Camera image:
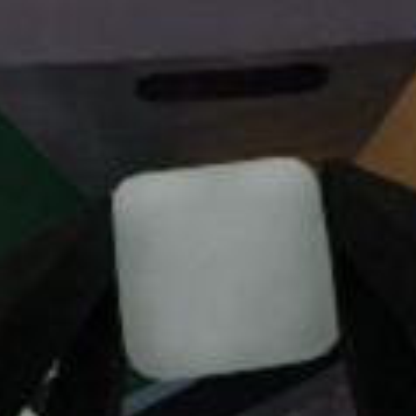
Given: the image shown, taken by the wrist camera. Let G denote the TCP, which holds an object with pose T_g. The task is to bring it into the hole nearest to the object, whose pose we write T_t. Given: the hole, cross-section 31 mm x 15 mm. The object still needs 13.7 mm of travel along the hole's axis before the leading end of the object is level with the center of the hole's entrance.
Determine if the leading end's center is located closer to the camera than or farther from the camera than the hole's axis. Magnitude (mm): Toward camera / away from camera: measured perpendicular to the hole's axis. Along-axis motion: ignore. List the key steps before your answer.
Leading end at [210, 168], hole at [233, 84]
Gap along the axis ≈ 13.7 mm
Pushed straight in, it lands at [205, 80]
Its miss has a component of 5.9 px closer to the camera
Scale that way ≈ 2.03 px/mm
Offset = 5.9 / 2.03 = 2.9 mm
So: closer, 2.9 mm

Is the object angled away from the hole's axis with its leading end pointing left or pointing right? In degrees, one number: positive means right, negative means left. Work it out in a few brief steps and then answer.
Leading end at [210, 168]
30 mm back along its center line: [237, 369]
If it were straight, that would be at [222, 372]
The difference has a component of 15.5 px right
At about 7.27 px/mm, that's 15.5 / 7.27 = 2.1 mm
Its tail end leans asin(2.1 / 30) = 4° that way, so its leading end points left
So: -4

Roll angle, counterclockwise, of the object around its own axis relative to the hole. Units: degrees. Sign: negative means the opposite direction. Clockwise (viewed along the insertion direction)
-4

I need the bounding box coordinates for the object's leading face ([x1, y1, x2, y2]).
[118, 151, 301, 181]

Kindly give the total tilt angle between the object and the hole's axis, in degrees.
5°
